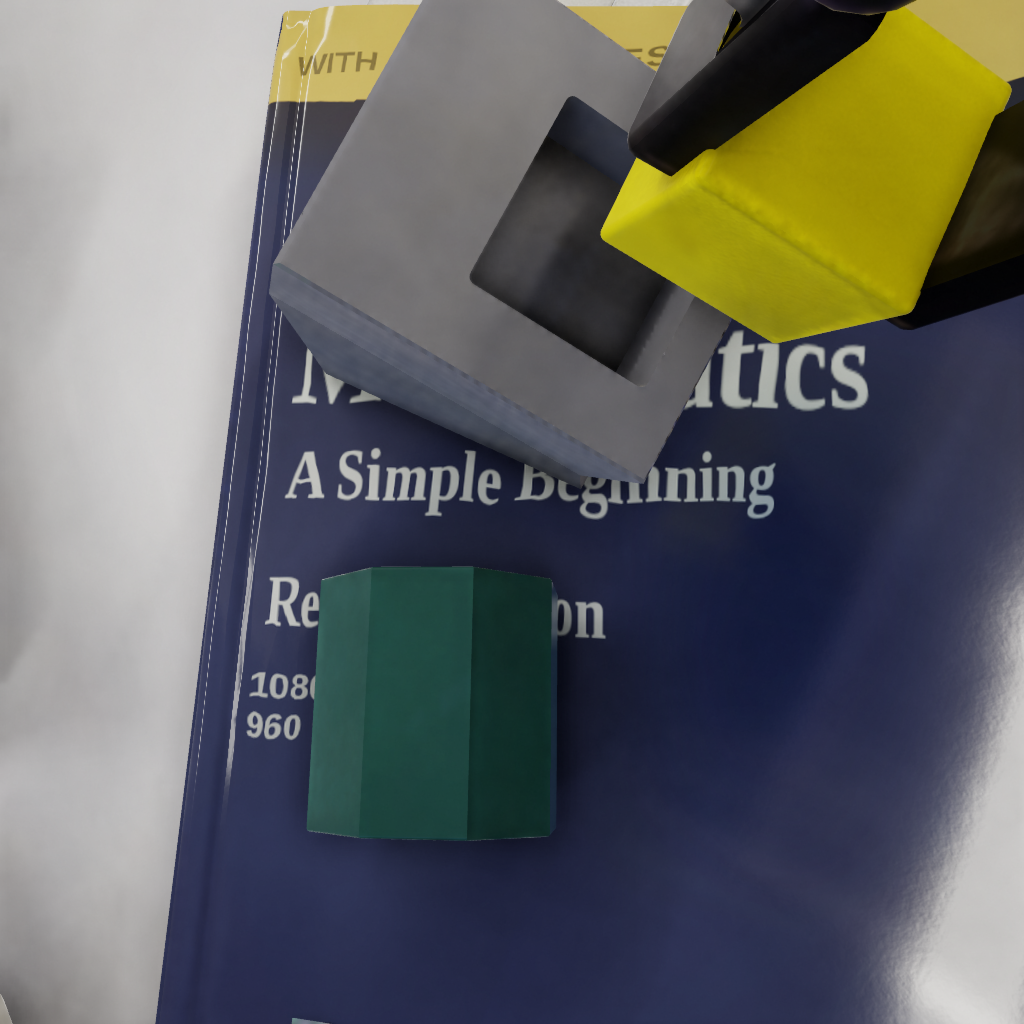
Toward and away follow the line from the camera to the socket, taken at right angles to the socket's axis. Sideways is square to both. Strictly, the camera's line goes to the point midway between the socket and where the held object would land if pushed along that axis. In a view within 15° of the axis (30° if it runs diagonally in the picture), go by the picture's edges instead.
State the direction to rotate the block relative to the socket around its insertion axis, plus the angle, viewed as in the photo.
clockwise, 2°
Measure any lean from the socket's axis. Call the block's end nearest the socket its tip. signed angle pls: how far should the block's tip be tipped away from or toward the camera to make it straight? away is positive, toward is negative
+2°
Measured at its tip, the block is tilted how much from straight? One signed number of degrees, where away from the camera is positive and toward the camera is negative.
-2°
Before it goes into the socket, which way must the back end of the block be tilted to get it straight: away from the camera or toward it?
The back end must be tilted 2° toward the camera.
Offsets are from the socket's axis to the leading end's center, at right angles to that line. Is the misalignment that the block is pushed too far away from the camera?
Yes
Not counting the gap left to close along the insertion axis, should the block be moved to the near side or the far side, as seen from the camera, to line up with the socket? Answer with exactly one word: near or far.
near
